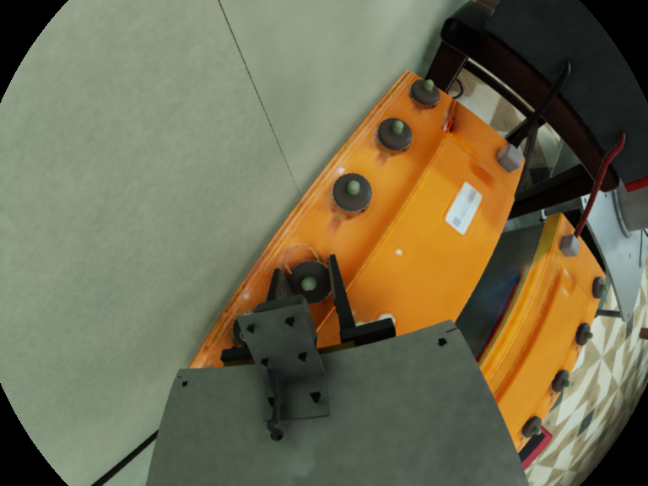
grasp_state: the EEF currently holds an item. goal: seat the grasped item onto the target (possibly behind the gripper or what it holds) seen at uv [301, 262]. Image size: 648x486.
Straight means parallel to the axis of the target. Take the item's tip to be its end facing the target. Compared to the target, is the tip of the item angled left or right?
Right.
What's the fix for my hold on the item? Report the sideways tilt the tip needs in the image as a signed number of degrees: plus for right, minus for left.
-4°
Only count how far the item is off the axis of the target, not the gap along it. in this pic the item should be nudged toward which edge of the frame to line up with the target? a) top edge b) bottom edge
a
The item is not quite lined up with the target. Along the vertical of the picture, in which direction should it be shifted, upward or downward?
Upward
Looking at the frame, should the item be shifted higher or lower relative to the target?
Higher
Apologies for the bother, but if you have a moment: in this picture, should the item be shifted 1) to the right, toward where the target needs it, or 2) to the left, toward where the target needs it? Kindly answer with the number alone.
2
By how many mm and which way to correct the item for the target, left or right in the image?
9.7 mm left
